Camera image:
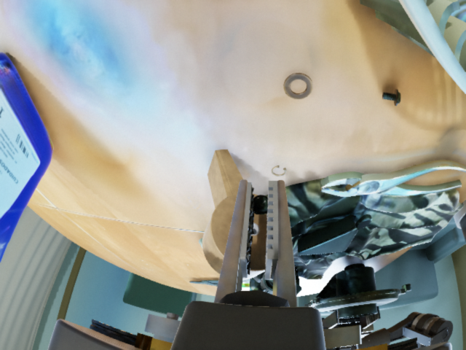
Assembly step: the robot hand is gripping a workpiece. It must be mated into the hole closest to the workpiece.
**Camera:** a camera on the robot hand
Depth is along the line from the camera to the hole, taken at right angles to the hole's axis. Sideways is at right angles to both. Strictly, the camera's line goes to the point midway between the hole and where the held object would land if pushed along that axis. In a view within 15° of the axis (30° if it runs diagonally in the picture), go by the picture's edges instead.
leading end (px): [257, 210]
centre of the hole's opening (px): [252, 228]
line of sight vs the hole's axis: 31.1°
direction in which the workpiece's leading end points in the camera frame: [-0.14, 0.46, 0.87]
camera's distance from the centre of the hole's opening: 13.1 cm
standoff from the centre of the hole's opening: 16.9 mm
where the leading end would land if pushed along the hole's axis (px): [246, 223]

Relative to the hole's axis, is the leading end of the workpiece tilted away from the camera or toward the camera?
away

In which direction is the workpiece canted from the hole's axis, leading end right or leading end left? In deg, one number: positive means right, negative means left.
+0.4
